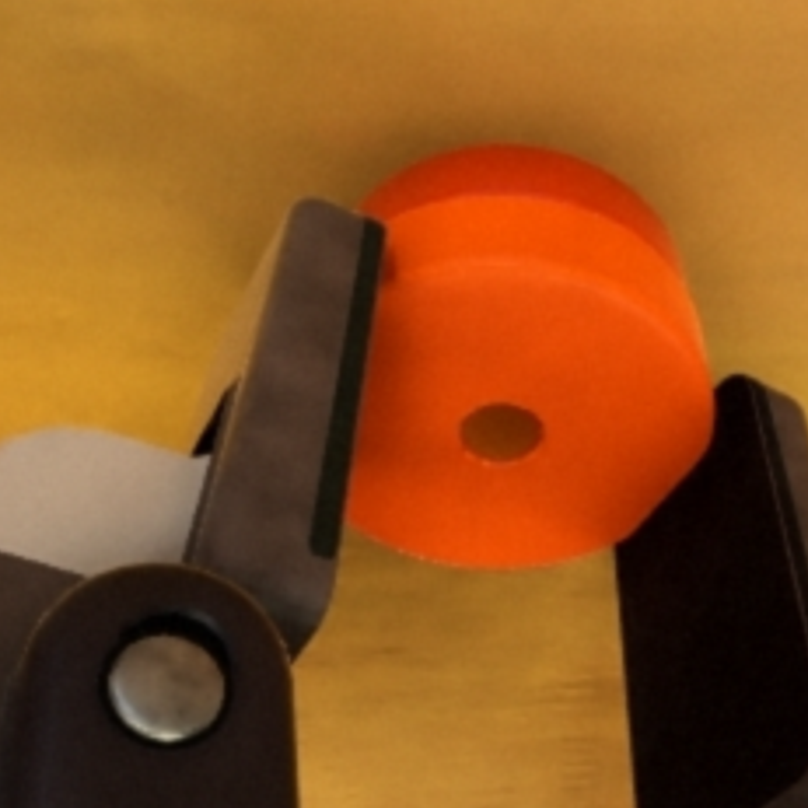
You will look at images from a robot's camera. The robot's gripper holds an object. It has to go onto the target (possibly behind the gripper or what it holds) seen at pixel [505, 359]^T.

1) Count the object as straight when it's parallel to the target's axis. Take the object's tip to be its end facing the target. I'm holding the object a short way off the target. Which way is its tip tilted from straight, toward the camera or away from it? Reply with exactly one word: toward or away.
toward
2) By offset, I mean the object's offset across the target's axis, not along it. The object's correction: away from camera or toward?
Away from the camera.
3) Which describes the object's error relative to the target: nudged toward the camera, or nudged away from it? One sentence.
It's nudged toward the camera.
